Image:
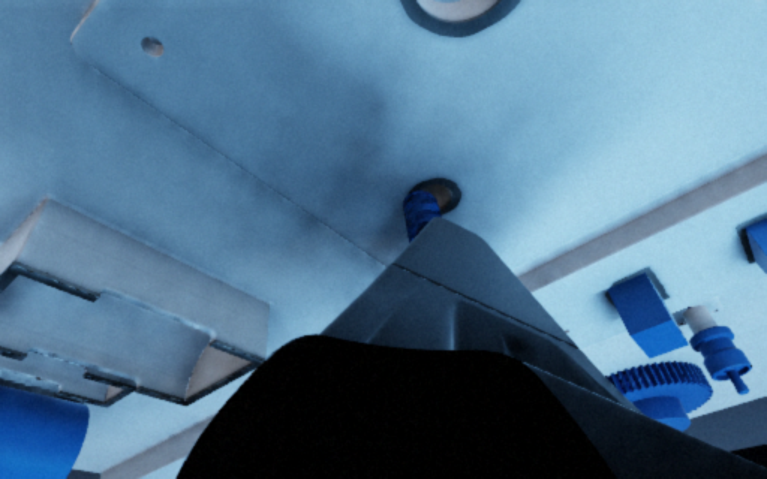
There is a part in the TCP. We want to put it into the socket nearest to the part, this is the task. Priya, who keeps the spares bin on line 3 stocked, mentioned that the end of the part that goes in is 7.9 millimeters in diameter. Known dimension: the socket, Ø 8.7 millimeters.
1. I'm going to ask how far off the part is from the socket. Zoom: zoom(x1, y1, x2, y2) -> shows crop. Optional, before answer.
zoom(330, 130, 480, 280)
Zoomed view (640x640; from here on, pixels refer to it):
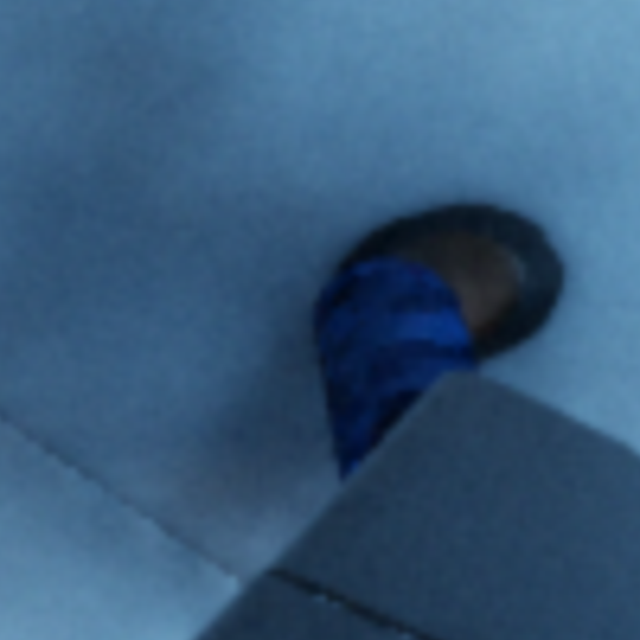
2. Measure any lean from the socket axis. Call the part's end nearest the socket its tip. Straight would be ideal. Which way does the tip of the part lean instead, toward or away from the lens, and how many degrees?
Away from the lens, 8°
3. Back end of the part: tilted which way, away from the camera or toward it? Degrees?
Toward the camera, 8°
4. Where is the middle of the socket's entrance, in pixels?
(443, 293)
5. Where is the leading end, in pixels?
(386, 316)
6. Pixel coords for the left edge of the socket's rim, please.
(363, 311)
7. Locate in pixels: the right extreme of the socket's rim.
(525, 274)
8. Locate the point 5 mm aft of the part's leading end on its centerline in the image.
(399, 373)
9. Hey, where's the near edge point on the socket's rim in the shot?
(431, 234)
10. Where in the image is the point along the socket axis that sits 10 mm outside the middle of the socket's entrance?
(476, 430)
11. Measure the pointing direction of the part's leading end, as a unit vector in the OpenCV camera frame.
[-0.07, -0.65, 0.75]
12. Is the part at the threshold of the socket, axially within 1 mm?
yes
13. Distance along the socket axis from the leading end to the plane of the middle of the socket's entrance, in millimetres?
1 mm
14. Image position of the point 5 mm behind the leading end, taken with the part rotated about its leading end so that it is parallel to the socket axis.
(400, 383)
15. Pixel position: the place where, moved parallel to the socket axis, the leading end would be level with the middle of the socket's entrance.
(384, 305)
